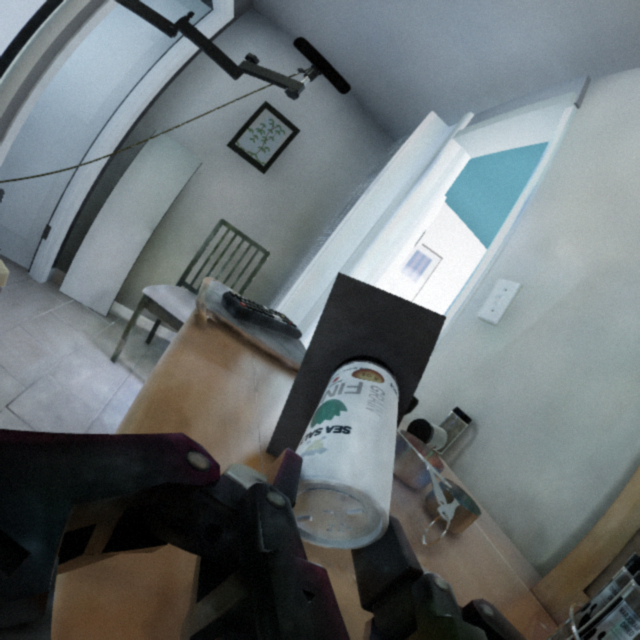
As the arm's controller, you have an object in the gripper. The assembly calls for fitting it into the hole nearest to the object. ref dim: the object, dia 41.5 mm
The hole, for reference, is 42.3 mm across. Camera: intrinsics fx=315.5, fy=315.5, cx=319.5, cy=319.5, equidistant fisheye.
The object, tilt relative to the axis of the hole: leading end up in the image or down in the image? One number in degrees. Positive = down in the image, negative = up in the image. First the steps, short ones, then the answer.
Leading end at [363, 392]
50 mm back along its center line: [348, 447]
If it were straight, that would be at [363, 420]
The difference has a component of 30.0 px down in the image
At about 2.13 px/mm, that's 30.0 / 2.13 = 14.1 mm
Its rear end leans asin(14.1 / 50) = 16° that way, so its leading end points up in the image
Answer: -16
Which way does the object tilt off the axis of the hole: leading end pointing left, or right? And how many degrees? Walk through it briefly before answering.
Leading end at [363, 392]
50 mm back along its center line: [348, 447]
If it were straight, that would be at [363, 420]
The difference has a component of 13.8 px left
At about 2.33 px/mm, that's 13.8 / 2.33 = 5.9 mm
Its rear end leans asin(5.9 / 50) = 7° that way, so its leading end points right
Answer: 7° right
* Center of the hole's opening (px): [362, 389]
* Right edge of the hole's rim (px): [397, 389]
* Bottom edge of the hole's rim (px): [362, 422]
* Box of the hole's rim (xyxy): [328, 355, 397, 422]
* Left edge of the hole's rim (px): [328, 389]
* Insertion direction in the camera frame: [0.13, 0.00, 0.99]
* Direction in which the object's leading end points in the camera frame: [0.24, -0.29, 0.93]
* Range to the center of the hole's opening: 19.4 cm
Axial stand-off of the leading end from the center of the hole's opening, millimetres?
Unclear from nearly end-on: about 0 to 14 mm. A look from the side would help.
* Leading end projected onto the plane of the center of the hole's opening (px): [363, 388]
